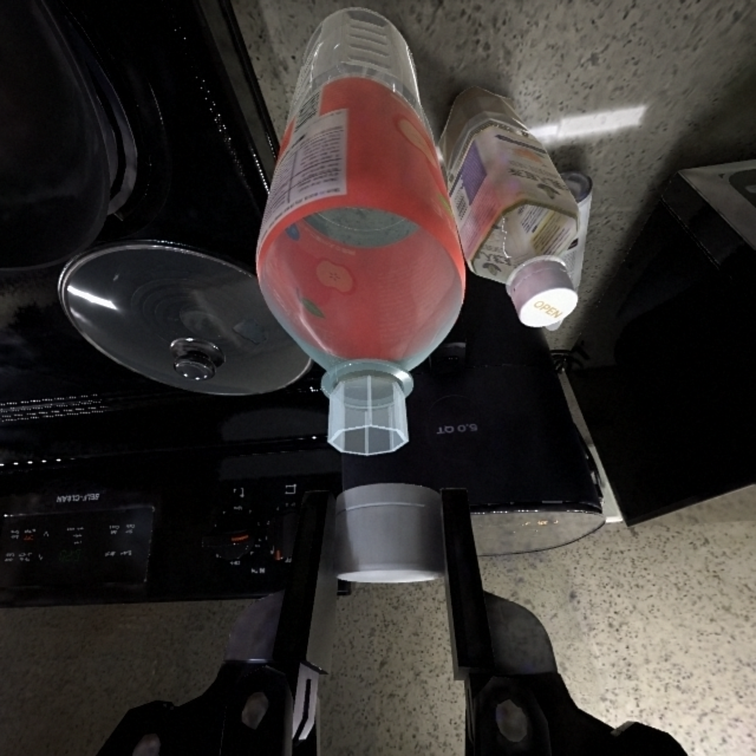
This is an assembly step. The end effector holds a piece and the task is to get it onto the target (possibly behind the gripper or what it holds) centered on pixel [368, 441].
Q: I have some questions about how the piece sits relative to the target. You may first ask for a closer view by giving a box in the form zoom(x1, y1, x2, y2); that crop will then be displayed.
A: zoom(290, 380, 540, 630)
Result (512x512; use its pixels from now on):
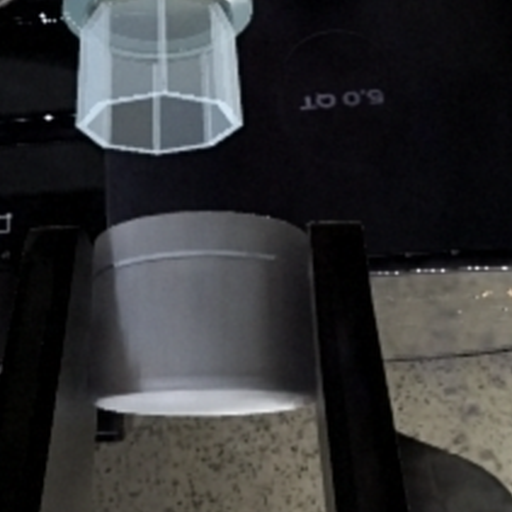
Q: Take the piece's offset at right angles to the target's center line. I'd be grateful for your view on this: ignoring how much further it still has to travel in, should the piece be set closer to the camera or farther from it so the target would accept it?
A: closer
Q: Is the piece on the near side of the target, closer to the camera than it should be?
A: No
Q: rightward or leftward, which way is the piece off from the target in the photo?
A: rightward
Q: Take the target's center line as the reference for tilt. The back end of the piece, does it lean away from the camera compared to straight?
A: No
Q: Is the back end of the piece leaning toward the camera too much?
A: Yes
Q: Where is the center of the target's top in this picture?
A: [159, 125]
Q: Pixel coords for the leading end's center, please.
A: [201, 244]
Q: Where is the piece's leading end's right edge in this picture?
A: [308, 242]
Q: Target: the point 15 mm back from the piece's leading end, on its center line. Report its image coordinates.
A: [205, 359]
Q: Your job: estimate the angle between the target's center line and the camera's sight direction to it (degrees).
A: 68
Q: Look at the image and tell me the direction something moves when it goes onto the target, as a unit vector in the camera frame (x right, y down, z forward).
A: [-0.03, -0.84, 0.53]
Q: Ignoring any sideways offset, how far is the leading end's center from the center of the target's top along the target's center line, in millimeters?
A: 18 mm
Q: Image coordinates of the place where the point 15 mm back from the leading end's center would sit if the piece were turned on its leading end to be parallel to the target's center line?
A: [206, 360]
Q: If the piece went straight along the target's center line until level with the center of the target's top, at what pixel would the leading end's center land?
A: [196, 130]
